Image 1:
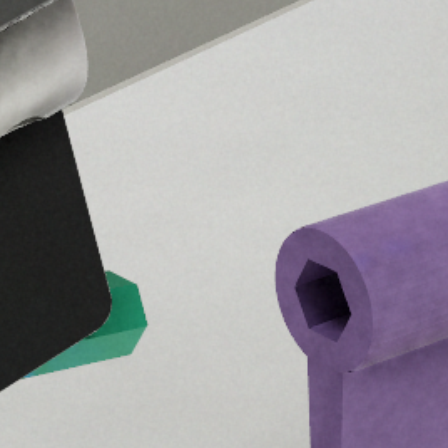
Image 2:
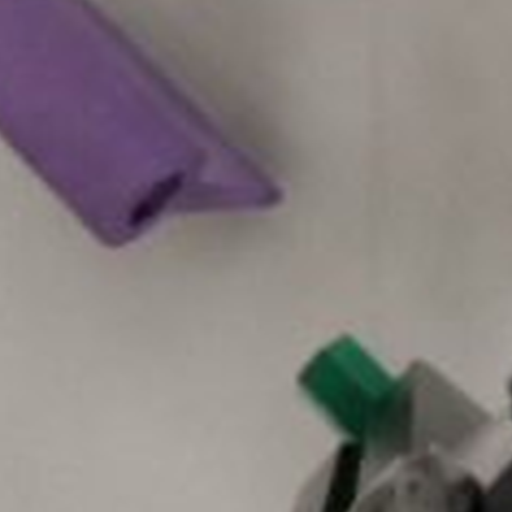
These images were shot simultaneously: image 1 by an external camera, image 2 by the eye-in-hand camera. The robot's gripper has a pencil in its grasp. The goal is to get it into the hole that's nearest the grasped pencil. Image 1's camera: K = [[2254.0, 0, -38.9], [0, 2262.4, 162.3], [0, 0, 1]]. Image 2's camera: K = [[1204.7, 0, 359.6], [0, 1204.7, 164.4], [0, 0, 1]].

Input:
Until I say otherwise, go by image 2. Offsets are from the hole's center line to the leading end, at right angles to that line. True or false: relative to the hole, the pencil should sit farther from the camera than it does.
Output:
True
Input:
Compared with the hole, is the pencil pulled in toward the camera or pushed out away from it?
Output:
Pulled in
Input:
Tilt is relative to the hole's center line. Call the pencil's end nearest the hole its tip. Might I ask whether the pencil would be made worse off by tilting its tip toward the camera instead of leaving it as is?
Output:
No
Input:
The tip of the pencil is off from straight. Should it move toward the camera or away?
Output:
toward
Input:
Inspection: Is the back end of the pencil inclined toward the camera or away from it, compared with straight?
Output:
The back end is inclined 7° toward the camera.
